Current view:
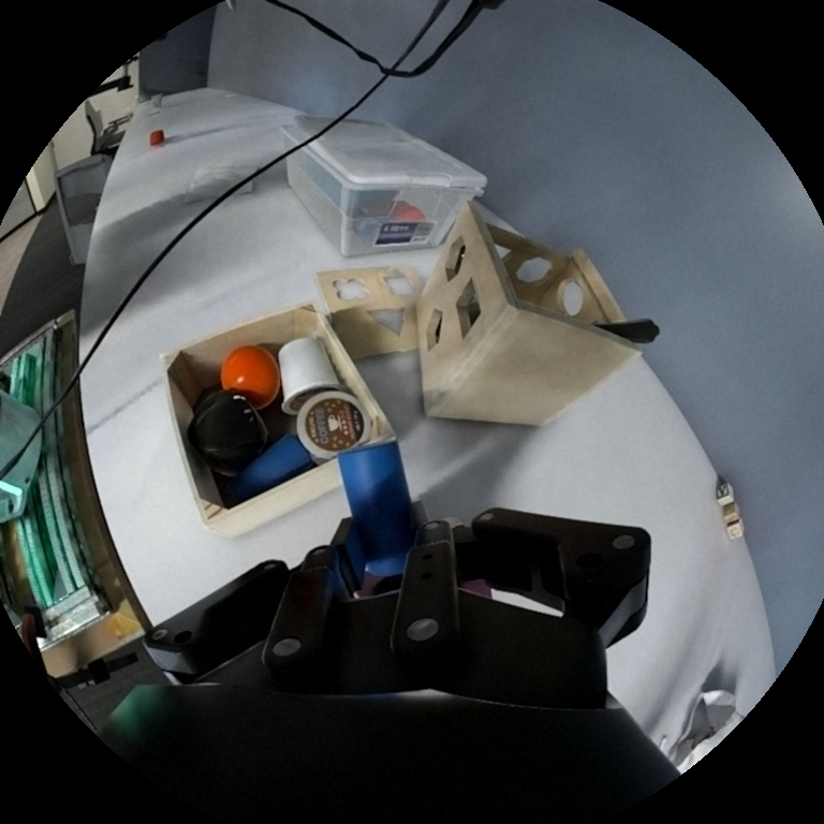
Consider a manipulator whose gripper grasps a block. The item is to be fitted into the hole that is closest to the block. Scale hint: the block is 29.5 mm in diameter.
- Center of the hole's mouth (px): (403, 585)
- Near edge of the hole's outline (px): (407, 600)
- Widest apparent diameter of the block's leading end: 59 px
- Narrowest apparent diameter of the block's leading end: 25 px
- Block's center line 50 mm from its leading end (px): (371, 467)
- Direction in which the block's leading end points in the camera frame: [0.22, 0.98, -0.01]
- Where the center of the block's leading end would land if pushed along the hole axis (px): (401, 583)
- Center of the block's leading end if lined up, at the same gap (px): (396, 563)
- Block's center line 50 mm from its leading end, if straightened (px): (371, 467)

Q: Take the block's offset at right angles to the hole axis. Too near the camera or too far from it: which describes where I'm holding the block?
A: Too far from it.

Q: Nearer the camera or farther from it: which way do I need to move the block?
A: Nearer the camera.

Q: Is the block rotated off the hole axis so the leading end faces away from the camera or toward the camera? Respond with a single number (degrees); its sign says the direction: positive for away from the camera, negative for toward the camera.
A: 0
